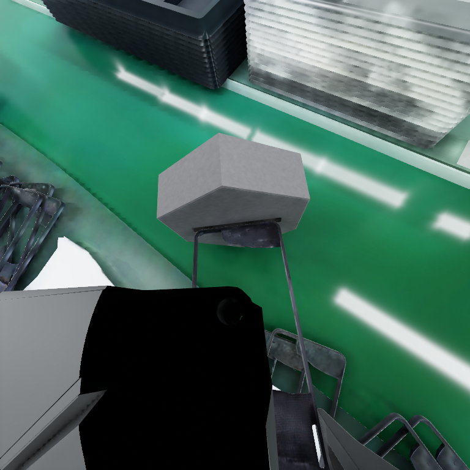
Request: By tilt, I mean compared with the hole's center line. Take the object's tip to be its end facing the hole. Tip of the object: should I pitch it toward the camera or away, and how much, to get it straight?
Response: Toward, 13°
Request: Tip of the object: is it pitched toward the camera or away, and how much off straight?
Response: Away, 13°
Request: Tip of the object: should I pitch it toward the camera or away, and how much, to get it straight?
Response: Toward, 13°
